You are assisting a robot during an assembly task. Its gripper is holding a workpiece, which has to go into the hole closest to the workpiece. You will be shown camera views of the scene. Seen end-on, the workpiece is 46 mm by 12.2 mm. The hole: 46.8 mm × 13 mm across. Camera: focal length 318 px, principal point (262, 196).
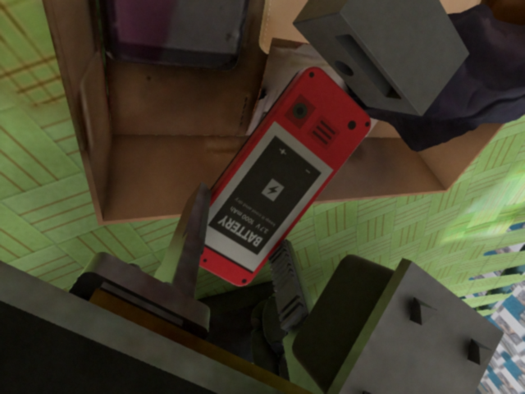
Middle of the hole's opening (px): (369, 68)
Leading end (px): (341, 92)
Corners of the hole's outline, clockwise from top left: (333, 36), (350, 33), (402, 99), (385, 97)
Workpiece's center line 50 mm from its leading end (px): (279, 173)
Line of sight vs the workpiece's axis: 73.7°
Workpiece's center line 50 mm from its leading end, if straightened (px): (281, 174)
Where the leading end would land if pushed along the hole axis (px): (364, 60)
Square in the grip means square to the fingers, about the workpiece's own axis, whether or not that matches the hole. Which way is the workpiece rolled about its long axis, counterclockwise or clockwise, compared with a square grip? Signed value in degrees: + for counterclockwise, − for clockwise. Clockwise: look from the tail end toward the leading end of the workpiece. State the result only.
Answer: -3.4
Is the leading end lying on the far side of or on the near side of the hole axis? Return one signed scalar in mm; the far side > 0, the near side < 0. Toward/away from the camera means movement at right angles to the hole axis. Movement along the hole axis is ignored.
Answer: -4.4
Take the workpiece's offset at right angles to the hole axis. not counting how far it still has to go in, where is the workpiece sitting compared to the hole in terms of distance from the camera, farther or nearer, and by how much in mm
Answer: nearer, 4.4 mm
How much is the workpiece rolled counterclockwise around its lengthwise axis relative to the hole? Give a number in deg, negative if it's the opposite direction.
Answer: 8.2
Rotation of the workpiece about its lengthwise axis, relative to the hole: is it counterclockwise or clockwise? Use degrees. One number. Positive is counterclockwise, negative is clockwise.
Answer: 8.2
